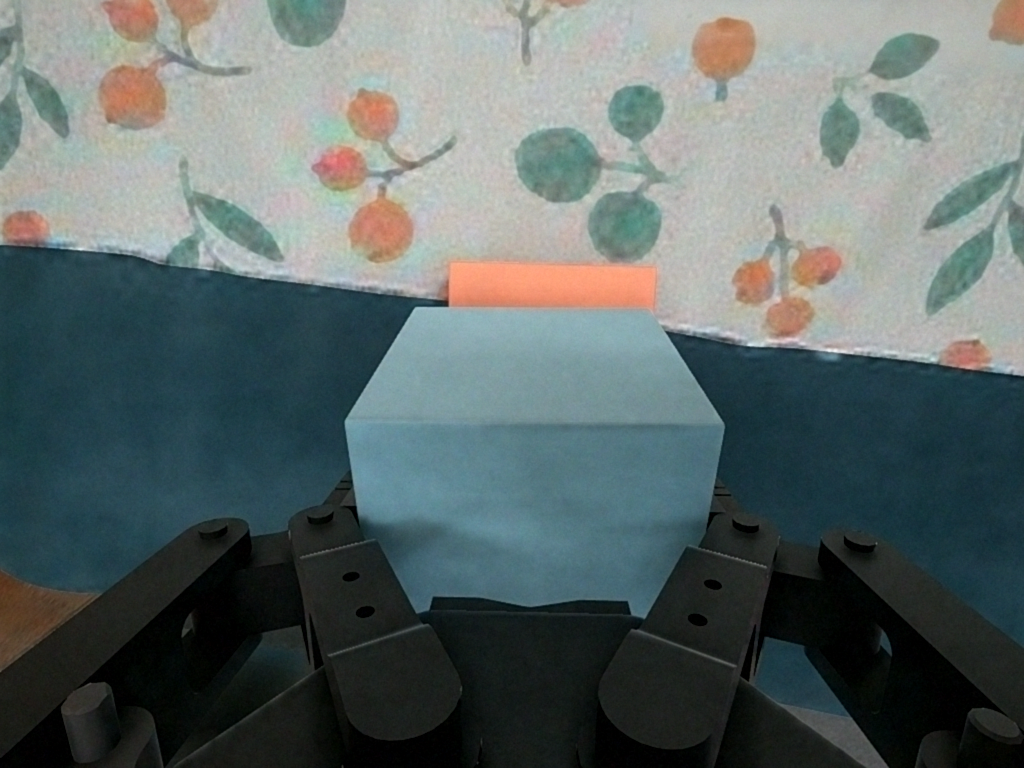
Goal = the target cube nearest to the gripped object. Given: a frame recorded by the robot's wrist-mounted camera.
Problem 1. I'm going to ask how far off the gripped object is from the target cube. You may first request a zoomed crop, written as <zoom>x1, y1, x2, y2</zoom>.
<zoom>350, 120, 810, 580</zoom>
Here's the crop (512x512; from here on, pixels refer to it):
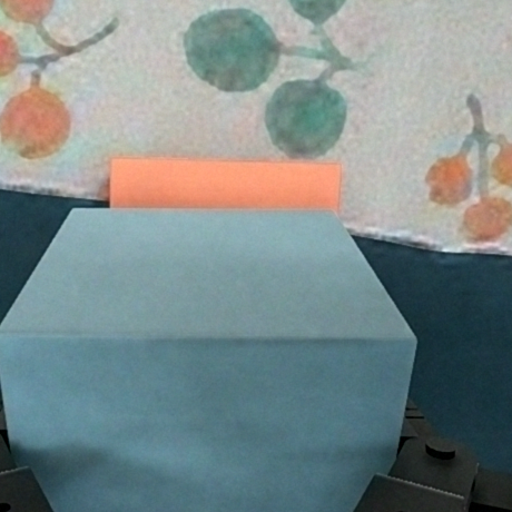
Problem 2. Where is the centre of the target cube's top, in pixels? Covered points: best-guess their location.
[221, 274]
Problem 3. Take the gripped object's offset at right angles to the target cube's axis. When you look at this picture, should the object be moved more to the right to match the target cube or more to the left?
right
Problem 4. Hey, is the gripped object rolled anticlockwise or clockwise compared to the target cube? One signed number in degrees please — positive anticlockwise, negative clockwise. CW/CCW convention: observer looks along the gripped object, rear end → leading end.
+1
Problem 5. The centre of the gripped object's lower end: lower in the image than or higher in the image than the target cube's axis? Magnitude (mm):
Lower, 12.1 mm
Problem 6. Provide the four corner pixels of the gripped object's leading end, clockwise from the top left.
[71, 207], [334, 208], [311, 425], [89, 421]
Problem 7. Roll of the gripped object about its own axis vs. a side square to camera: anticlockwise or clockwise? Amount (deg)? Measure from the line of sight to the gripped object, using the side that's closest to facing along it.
0 degrees
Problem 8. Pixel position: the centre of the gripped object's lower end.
[201, 324]
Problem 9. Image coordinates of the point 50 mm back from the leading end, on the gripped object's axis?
[200, 434]
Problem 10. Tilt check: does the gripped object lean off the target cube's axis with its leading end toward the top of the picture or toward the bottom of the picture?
Up
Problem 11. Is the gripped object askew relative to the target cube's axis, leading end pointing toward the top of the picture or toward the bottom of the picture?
Up
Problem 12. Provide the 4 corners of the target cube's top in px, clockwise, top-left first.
[108, 155], [345, 161], [327, 386], [107, 377]
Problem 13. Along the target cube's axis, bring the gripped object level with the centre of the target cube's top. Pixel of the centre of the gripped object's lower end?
[201, 312]
